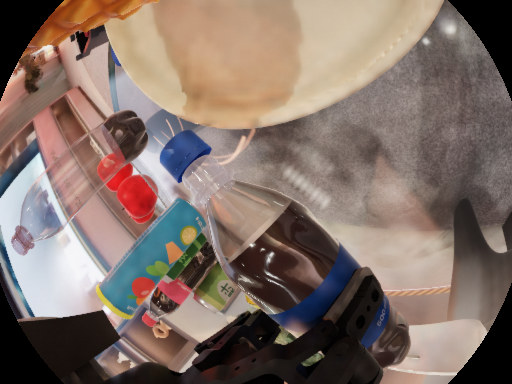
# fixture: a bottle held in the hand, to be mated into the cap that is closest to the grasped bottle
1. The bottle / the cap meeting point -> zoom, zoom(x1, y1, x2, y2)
zoom(140, 140, 300, 300)
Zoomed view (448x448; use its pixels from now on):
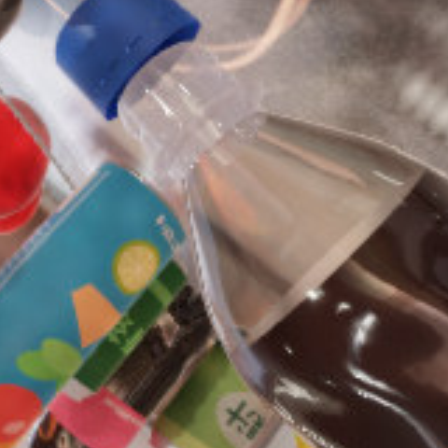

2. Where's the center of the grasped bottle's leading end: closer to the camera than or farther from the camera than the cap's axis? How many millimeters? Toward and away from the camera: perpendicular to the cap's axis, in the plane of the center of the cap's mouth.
Hard to tell from this view: probably between 6 mm closer and 7 mm farther. I'd look again from closer, or from another side.
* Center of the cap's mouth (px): (141, 59)
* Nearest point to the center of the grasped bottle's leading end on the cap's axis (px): (160, 78)
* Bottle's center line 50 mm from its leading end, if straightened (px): (313, 227)

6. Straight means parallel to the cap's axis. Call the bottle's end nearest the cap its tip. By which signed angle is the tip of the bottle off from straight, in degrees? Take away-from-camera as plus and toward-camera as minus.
+14°

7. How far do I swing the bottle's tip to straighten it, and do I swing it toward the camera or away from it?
14°, toward the camera
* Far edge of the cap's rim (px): (150, 68)
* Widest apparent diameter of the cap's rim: 130 px
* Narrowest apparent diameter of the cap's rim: 29 px
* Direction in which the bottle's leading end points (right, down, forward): [-0.70, -0.71, 0.10]
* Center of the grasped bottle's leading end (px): (160, 81)
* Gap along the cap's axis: 7 mm
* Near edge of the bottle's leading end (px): (143, 64)
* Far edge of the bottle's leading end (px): (173, 96)

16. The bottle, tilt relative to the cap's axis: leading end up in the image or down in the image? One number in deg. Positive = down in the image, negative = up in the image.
-3

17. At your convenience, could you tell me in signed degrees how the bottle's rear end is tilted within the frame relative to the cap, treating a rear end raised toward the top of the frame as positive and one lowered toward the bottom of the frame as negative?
-3°
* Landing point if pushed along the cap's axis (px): (141, 62)
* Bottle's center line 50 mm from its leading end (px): (309, 241)
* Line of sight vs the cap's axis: 77°
